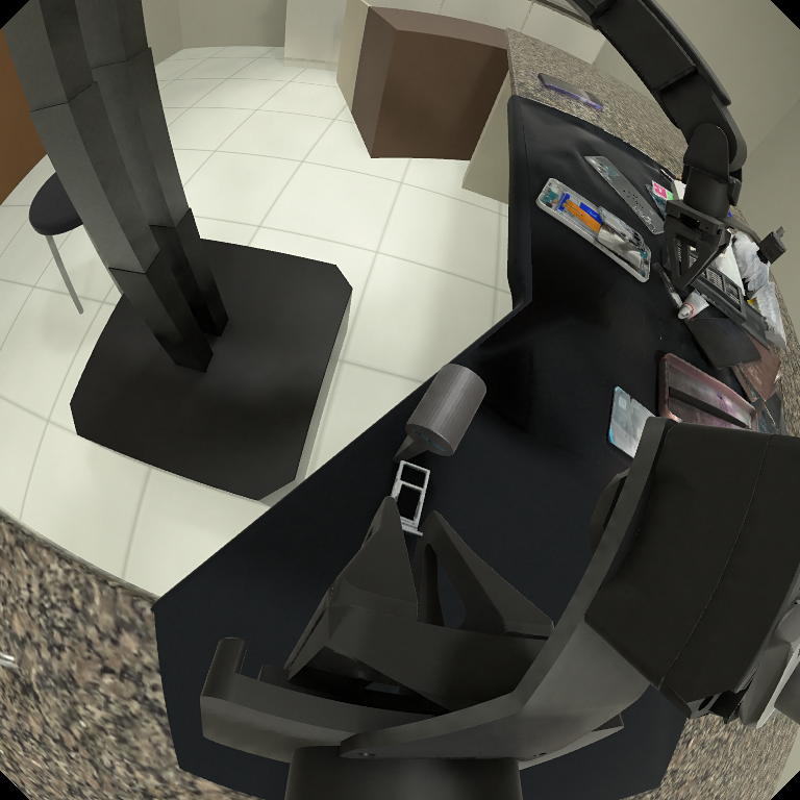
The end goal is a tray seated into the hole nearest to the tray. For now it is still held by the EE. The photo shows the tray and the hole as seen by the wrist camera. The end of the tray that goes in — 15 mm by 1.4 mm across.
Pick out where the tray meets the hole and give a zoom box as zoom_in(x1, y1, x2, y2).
zoom_in(350, 400, 490, 540)
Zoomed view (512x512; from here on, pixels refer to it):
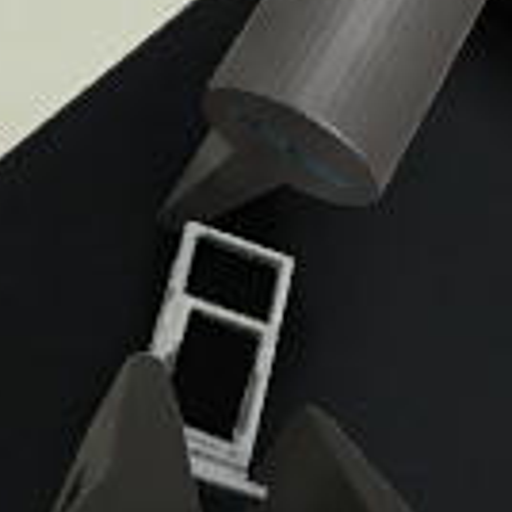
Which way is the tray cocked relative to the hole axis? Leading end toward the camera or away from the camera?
away
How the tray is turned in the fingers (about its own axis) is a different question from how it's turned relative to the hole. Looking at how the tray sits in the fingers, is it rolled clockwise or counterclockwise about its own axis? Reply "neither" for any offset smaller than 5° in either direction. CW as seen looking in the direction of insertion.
neither
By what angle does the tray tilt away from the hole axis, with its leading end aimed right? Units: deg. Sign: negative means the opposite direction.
-15
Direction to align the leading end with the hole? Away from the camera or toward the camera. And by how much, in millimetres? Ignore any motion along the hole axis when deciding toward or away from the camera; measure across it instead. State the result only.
0.3 mm away
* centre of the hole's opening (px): [289, 148]
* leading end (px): [240, 240]
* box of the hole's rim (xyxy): [235, 112, 342, 183]
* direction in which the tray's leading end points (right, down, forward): [0.22, -0.76, 0.61]
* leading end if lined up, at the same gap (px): [236, 238]
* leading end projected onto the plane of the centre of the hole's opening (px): [293, 150]
